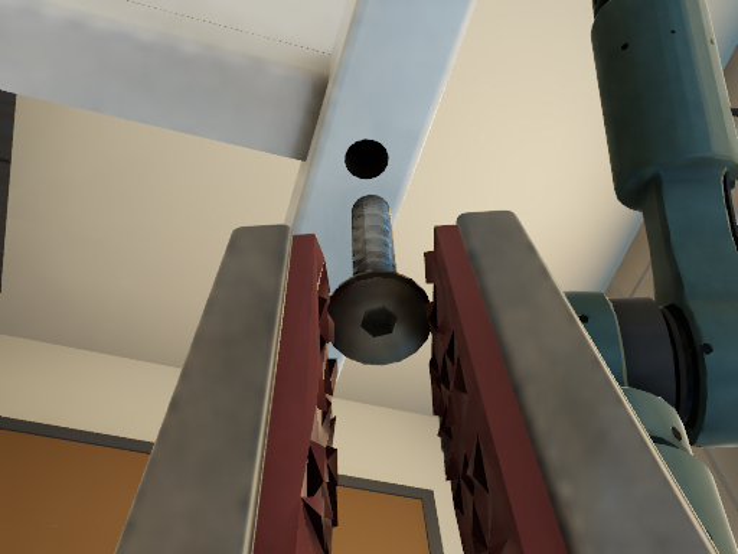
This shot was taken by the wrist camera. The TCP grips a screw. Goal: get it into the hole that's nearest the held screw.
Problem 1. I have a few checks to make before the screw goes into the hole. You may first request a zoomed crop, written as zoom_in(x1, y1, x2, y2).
zoom_in(220, 20, 590, 390)
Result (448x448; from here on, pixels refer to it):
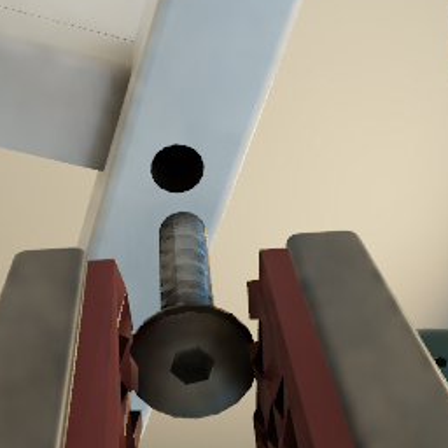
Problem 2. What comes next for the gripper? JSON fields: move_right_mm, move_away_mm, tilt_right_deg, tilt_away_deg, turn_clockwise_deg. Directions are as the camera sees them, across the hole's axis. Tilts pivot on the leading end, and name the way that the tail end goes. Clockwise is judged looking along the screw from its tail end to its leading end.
{"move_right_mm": 0.1, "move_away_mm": 2.7, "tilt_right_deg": 1, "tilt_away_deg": 6, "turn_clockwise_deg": 0}
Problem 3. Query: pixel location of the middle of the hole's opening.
[177, 169]
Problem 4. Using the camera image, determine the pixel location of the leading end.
[182, 231]
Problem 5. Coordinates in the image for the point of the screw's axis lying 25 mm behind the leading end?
[191, 360]
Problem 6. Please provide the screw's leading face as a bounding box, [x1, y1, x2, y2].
[158, 209, 206, 252]
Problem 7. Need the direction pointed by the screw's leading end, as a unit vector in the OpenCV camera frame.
[-0.03, -0.48, 0.88]
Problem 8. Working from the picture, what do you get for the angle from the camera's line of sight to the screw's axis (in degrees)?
23.9 degrees
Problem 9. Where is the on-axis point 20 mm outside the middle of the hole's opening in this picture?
[186, 255]
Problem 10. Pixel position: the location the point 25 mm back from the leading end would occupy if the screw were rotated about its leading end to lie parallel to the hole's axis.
[198, 386]
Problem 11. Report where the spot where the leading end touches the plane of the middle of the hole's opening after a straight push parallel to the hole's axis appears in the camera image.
[174, 148]
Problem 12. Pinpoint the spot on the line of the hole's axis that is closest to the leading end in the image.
[186, 253]
